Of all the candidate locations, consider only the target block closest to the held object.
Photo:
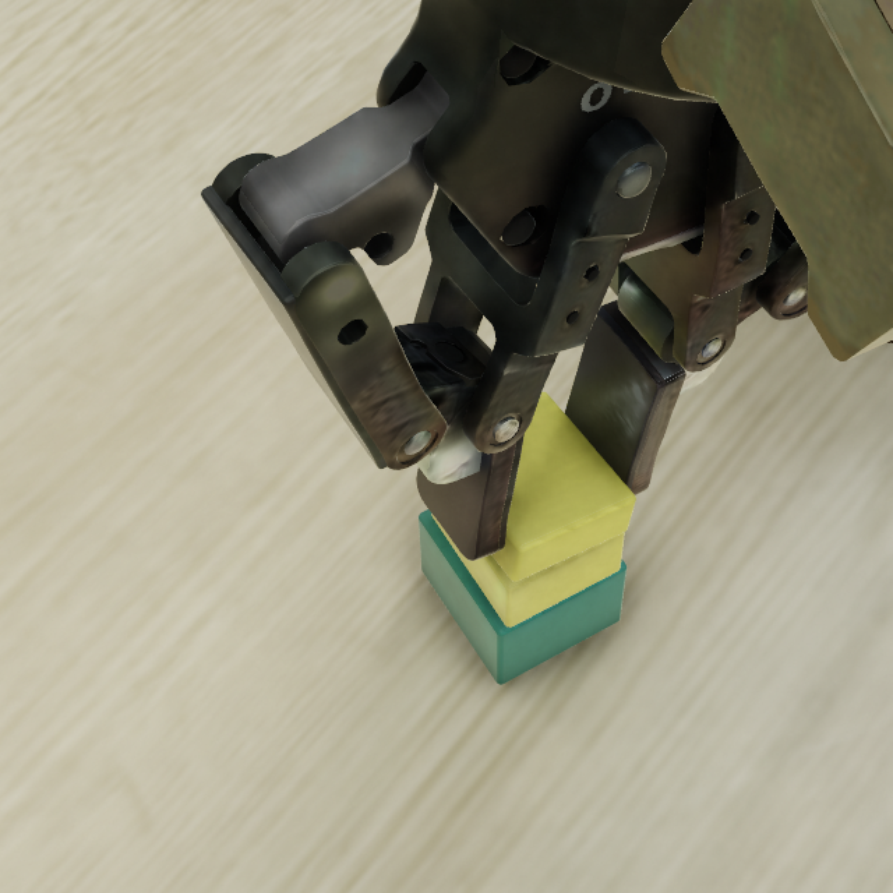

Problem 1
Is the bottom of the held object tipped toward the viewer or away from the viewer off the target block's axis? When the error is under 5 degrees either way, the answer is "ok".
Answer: toward
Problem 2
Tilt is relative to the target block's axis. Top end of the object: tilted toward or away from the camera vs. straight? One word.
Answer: away
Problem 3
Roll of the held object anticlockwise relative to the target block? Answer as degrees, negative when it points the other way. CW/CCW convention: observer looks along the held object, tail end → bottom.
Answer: 2
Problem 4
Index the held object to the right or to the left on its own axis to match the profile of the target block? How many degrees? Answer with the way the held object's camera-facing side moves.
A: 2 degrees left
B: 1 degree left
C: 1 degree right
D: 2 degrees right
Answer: A
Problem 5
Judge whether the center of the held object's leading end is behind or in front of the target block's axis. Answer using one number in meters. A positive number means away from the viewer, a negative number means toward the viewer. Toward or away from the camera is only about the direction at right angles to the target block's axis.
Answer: -0.0046
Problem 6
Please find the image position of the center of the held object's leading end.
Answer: (525, 501)
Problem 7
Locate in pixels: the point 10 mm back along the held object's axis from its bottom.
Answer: (532, 469)
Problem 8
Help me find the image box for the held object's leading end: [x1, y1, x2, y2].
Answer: [423, 423, 629, 586]
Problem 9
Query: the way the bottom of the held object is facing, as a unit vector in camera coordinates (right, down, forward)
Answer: [-0.11, 0.65, 0.75]
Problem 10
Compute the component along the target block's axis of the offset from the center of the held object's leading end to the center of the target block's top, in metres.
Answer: 0.0068
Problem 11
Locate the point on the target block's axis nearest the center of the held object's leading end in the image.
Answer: (527, 482)
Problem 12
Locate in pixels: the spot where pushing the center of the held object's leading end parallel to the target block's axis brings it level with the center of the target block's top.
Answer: (525, 519)
